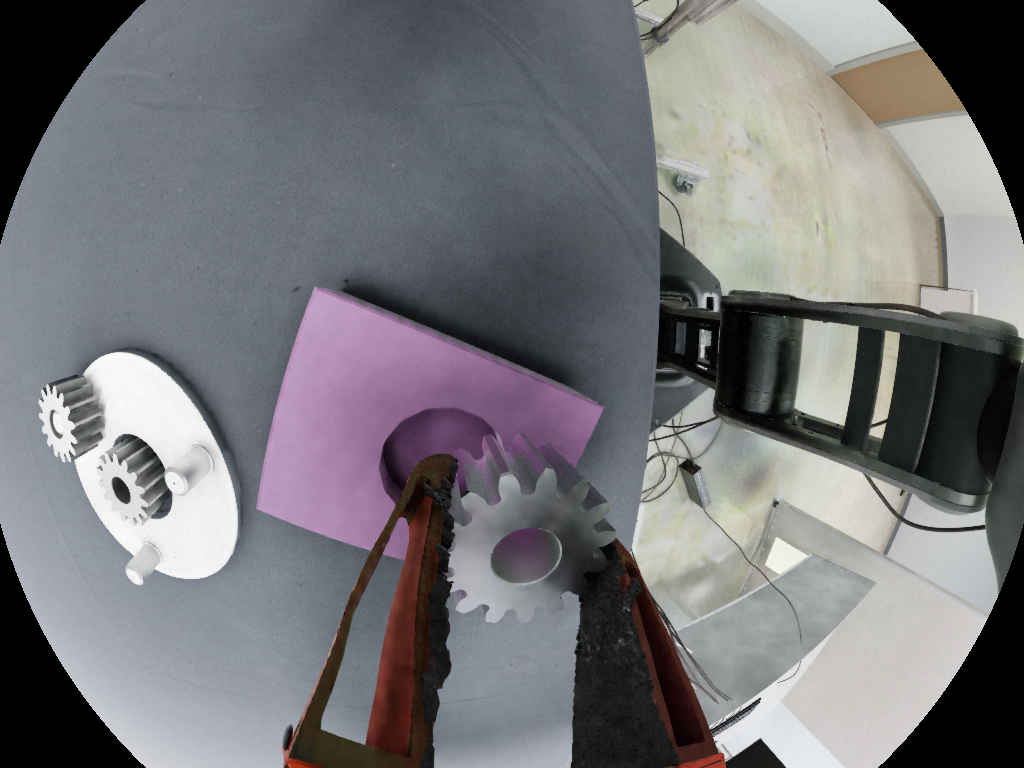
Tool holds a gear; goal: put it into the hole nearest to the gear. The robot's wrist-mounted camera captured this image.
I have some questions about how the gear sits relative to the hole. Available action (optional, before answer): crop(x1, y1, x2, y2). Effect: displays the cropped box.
crop(330, 350, 640, 660)
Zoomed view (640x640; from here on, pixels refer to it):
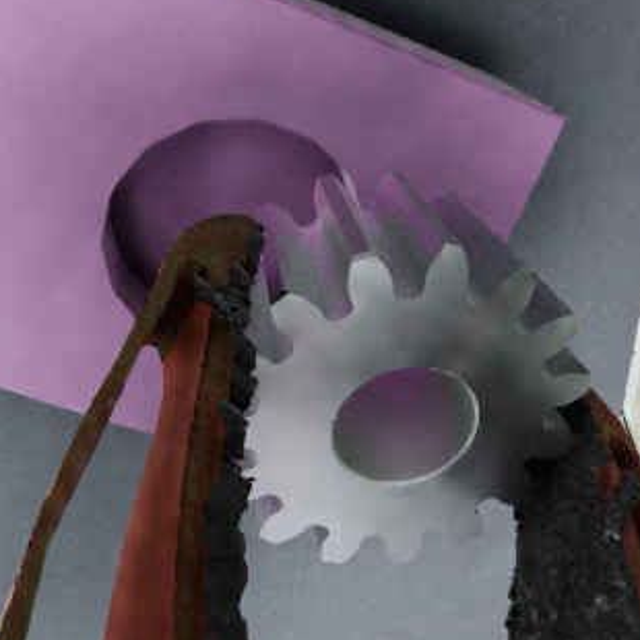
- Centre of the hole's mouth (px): (235, 246)
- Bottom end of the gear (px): (361, 320)
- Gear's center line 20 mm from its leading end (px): (395, 404)
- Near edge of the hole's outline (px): (196, 122)
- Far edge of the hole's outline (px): (271, 352)
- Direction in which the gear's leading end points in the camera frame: [-0.20, -0.16, 0.97]
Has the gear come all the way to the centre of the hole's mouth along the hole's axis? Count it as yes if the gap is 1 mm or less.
No
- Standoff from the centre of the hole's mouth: 0.0359 m
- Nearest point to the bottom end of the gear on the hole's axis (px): (256, 360)
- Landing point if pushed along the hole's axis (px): (314, 216)
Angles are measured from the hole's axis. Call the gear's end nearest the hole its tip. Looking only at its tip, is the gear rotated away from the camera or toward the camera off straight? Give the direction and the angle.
Away from the camera, 3°
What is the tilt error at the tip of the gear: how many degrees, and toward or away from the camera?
3° away from the camera
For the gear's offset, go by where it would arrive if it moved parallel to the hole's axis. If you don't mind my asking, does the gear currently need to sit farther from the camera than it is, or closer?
farther
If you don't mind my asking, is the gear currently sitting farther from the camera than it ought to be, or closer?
closer
